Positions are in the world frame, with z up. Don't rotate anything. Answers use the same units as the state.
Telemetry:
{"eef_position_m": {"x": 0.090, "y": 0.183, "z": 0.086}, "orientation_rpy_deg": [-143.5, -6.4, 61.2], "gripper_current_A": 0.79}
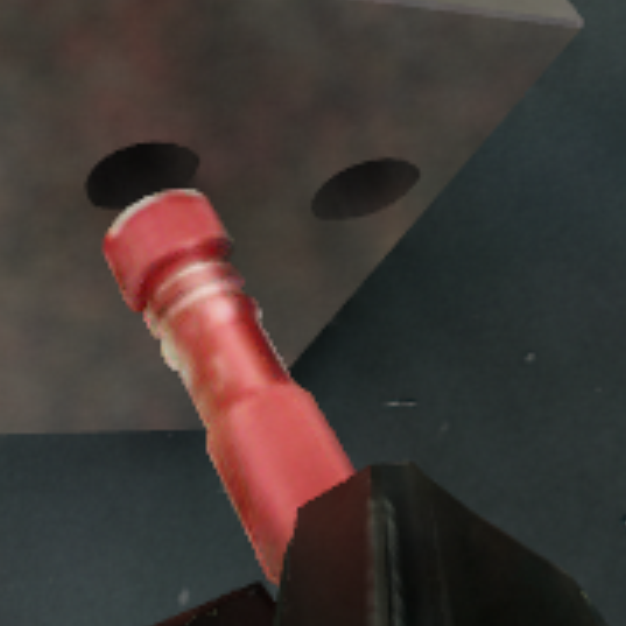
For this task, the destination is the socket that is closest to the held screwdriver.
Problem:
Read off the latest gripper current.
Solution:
0.79 A
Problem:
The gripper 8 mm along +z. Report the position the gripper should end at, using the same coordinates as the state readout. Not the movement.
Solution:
{"x": 0.090, "y": 0.183, "z": 0.094}
